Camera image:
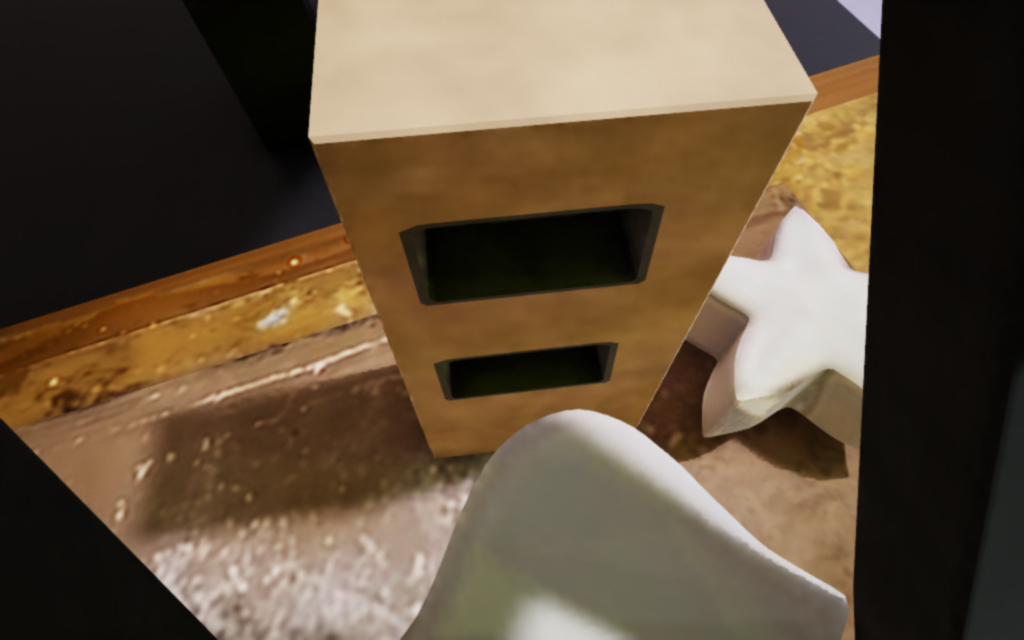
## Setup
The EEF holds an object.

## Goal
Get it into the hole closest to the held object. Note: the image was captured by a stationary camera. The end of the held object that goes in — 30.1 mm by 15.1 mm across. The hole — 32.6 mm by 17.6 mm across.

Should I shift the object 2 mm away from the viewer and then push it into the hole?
Yes. It's already straight, so go ahead.
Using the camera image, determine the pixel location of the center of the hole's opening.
[534, 258]
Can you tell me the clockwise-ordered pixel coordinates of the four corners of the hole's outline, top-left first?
[410, 229], [660, 205], [635, 281], [427, 302]
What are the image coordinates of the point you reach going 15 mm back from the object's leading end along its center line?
[589, 565]
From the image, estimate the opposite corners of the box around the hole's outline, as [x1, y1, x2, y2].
[410, 205, 660, 302]
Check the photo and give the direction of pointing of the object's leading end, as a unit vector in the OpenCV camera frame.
[-0.11, -0.86, 0.50]
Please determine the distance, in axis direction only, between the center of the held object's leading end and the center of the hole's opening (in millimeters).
26 mm
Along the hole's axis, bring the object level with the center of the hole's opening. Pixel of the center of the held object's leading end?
[534, 251]
